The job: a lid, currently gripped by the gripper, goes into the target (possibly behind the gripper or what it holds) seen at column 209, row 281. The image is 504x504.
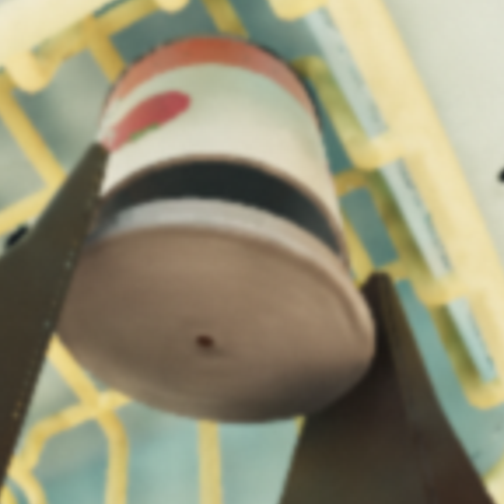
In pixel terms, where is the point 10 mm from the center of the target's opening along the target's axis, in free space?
(210, 317)

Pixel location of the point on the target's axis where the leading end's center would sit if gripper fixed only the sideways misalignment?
(210, 326)

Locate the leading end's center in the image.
(215, 298)

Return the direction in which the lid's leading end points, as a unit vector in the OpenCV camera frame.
[0.17, -0.76, 0.62]

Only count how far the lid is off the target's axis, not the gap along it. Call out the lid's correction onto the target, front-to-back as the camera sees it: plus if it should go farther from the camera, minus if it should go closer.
+4.8 mm

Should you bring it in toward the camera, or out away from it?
Out away from it

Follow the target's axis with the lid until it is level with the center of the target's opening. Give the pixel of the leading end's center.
(213, 254)

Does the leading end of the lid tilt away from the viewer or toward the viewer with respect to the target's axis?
Toward

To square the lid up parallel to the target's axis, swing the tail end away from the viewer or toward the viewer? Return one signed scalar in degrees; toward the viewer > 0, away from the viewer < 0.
19

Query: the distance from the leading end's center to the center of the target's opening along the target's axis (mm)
12.4 mm

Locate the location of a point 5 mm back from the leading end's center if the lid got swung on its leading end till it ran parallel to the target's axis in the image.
(215, 317)

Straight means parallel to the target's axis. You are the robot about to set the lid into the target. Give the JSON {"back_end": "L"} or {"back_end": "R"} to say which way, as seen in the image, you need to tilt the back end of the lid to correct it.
{"back_end": "R"}

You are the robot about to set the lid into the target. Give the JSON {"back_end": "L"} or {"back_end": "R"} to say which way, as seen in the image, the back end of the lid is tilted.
{"back_end": "L"}
